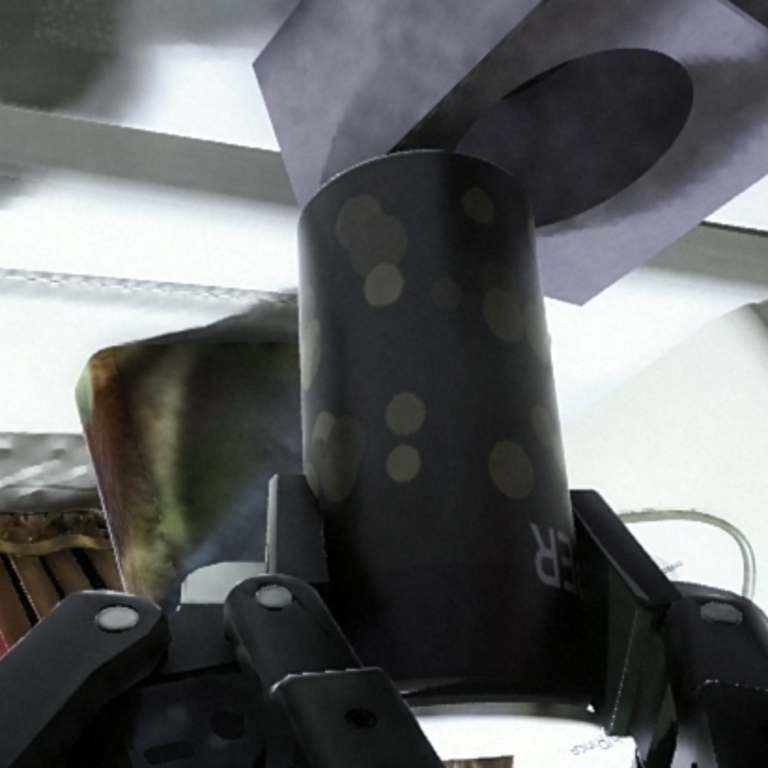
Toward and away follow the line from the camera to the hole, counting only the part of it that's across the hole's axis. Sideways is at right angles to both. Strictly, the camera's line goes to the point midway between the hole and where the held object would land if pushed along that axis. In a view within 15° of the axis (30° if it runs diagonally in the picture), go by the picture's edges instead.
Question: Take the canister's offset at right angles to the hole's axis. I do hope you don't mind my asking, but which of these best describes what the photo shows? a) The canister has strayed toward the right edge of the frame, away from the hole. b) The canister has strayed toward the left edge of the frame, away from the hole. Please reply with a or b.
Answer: b
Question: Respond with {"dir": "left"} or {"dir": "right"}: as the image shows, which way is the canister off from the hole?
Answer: {"dir": "left"}
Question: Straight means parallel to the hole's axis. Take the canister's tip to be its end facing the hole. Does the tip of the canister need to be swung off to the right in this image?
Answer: No.
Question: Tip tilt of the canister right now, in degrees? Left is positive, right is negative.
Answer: -12°
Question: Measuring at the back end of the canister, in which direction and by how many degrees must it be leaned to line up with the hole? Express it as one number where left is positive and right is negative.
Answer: -12°
